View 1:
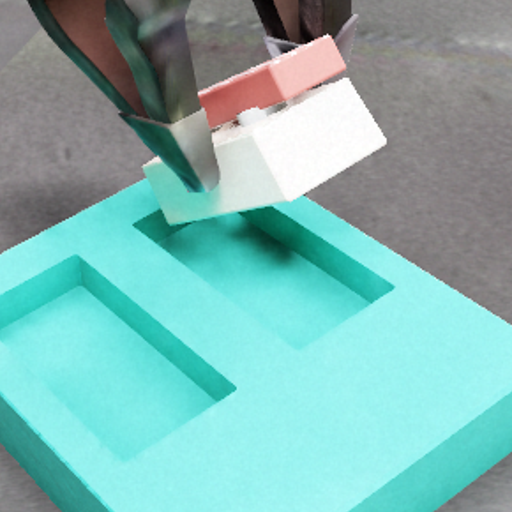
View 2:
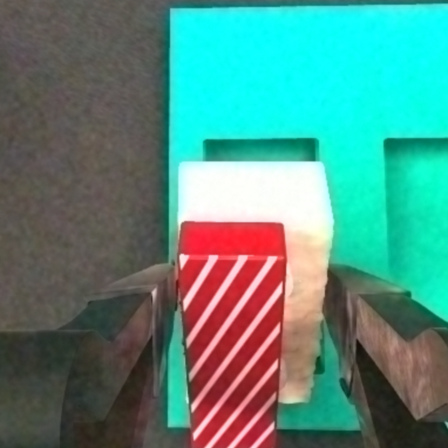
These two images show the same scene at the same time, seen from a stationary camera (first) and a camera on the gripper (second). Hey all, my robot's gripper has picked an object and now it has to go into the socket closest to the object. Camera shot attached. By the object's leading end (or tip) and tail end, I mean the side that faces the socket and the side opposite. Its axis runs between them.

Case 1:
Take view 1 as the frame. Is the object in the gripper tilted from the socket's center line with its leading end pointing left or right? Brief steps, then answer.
Leading end at (272, 190)
30 mm back along its center line: (224, 96)
If it were straight, that would be at (269, 103)
The difference has a component of 44.4 px left
At about 3.61 px/mm, that's 44.4 / 3.61 = 12.3 mm
Its tail end leans asin(12.3 / 30) = 24° that way, so its leading end points right
So: Right

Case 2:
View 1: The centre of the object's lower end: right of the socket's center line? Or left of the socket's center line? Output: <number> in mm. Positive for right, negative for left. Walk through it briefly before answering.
Leading end at (272, 190), socket at (256, 254)
Gap along the axis ≈ 22.9 mm
Pushed straight in, it lands at (274, 253)
Its miss has a component of 17.9 px right
Scale that way ≈ 3.44 px/mm
Offset = 17.9 / 3.44 = 5.2 mm
So: 5.2

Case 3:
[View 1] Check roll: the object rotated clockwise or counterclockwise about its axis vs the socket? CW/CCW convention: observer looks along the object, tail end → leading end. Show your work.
Across its leading end, its midline runs from (223, 218) to (318, 164)
Matched to the socket, that would run from (225, 218) to (317, 164)
So it's rolled about 2° clockwise
So: Clockwise

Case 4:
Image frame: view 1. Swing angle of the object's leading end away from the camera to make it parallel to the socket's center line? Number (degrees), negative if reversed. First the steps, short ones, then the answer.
If it were straight, the object would be seen about 53° from end-on
It's seen about 83° from end-on
Its tail end leans 83 - 53 = 30° away from the camera, so its leading end points toward the camera
So: 30
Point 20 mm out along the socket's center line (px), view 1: (254, 200)
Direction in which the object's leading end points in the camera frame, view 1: [0.44, 0.89, -0.08]
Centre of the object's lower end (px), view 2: (248, 257)
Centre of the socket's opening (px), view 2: (262, 253)
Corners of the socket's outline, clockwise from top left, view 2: (202, 138), (319, 138), (325, 375), (202, 373)
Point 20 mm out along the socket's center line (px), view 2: (263, 266)
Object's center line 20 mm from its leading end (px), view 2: (249, 319)
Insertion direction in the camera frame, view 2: [0.05, 0.12, 0.99]
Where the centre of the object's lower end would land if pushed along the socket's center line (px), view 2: (249, 243)
